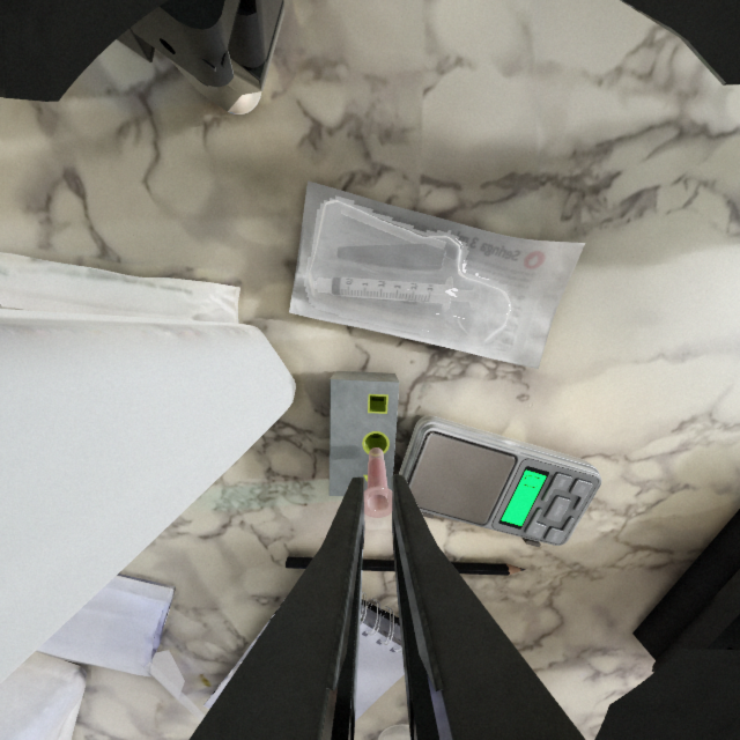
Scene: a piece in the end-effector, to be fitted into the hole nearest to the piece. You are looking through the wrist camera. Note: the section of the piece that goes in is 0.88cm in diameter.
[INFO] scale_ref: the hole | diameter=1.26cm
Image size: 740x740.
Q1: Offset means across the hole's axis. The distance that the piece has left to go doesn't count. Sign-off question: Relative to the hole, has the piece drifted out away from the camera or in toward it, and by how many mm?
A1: Out away from the camera, 3.3 mm
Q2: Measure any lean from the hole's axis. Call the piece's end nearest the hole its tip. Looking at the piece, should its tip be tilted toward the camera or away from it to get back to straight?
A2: away
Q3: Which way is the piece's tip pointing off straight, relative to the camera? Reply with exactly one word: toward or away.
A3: toward
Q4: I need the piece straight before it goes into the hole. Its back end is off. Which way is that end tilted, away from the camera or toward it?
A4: Away from the camera.
